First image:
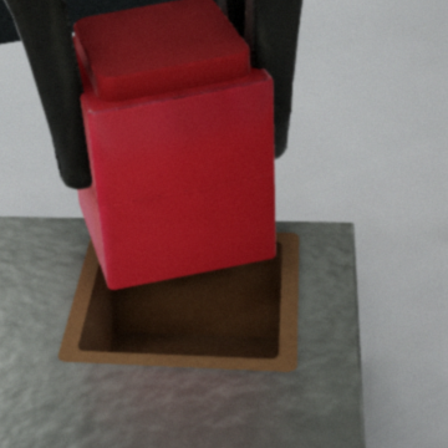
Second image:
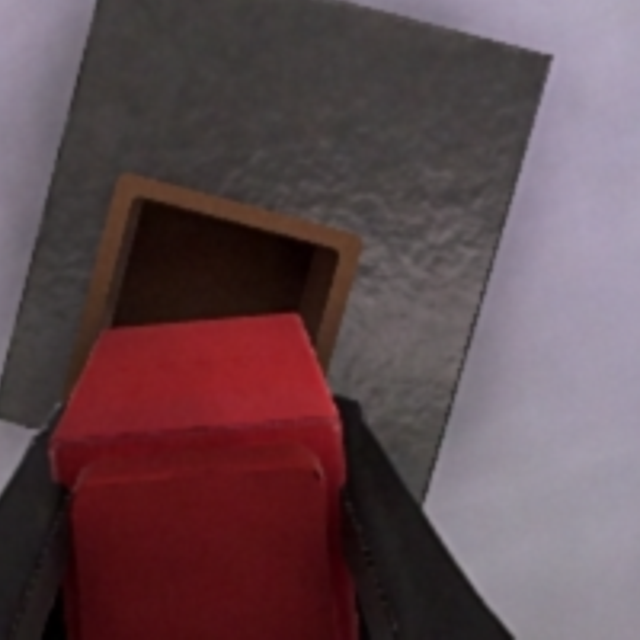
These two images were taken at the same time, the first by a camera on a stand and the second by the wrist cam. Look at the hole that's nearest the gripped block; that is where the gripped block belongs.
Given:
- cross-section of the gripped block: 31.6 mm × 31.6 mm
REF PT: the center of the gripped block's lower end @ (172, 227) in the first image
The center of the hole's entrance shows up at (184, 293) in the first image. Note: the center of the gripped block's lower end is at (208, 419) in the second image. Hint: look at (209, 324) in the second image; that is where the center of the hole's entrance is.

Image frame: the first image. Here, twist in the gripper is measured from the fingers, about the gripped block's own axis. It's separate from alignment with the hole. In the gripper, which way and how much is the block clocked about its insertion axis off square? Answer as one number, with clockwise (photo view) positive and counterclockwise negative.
-5°
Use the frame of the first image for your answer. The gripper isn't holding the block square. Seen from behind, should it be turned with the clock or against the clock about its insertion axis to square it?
It should be turned with the clock.
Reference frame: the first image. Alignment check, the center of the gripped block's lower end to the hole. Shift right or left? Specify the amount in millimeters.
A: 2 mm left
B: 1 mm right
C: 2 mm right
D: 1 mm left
C
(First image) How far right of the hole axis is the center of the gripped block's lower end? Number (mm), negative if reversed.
-2
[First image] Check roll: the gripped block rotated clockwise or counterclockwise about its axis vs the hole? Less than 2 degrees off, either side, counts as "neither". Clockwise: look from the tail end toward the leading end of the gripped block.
Counterclockwise
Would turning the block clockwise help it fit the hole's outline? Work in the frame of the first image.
Yes.
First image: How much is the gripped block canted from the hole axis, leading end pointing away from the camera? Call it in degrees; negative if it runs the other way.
0
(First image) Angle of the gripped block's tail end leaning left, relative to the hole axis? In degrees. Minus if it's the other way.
+1
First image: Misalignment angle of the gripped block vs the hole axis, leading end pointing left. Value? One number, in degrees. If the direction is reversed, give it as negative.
-1
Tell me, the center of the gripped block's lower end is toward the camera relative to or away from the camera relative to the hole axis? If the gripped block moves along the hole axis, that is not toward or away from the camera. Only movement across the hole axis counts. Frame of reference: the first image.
Away
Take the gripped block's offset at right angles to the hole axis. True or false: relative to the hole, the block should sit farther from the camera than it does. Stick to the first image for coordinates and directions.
False
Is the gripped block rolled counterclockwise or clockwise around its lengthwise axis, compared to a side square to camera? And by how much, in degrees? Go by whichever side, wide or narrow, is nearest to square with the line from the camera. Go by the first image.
Counterclockwise, 12 degrees
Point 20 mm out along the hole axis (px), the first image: (180, 203)
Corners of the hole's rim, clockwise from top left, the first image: (105, 237), (282, 241), (278, 359), (76, 350)
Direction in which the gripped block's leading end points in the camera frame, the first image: [0.12, 0.82, 0.56]
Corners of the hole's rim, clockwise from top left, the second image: (133, 194), (341, 249), (285, 452), (80, 397)
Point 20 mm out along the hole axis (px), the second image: (206, 370)
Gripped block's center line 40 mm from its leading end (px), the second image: (206, 593)
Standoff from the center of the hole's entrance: 6 mm
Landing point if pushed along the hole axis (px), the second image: (209, 403)
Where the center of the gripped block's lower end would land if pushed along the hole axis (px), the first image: (173, 253)
